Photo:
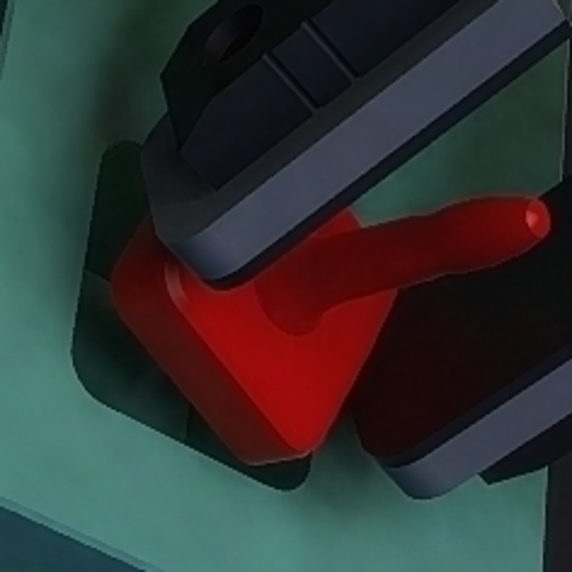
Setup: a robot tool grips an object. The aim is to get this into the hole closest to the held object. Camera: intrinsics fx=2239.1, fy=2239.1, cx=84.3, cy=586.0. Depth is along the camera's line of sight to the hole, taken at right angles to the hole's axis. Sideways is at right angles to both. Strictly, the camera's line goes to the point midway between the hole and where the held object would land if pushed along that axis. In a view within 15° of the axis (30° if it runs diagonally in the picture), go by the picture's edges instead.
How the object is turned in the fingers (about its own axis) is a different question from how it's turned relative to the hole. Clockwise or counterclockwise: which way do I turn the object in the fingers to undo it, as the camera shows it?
counterclockwise
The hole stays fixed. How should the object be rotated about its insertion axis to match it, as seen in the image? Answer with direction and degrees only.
counterclockwise 19 degrees
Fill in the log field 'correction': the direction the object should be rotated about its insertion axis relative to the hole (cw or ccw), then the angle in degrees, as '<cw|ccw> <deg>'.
ccw 19
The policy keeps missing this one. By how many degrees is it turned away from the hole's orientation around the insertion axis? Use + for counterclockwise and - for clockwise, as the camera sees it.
-19°
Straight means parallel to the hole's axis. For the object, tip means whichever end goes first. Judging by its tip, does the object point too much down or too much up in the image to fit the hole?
up
